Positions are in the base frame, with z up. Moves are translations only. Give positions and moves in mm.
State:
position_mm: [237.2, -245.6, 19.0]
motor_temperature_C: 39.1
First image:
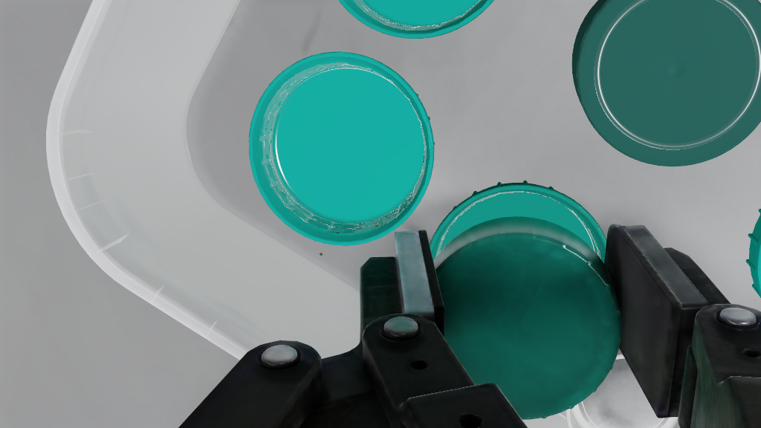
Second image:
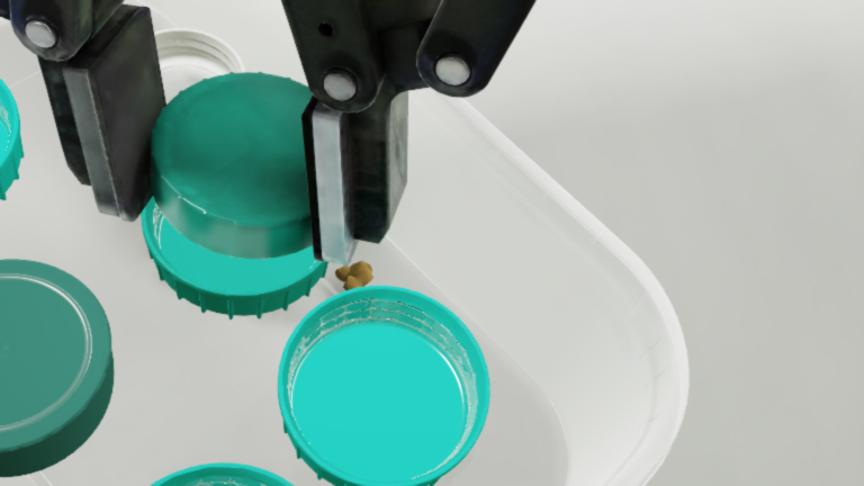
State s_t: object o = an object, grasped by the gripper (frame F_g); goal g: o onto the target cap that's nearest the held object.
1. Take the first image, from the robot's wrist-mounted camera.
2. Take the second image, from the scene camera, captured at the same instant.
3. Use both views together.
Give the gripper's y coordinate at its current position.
-245.6
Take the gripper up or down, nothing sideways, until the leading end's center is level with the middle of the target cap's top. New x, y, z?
[237.2, -245.6, 15.6]
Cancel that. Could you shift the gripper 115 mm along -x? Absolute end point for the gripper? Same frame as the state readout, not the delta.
[122.2, -245.6, 19.0]
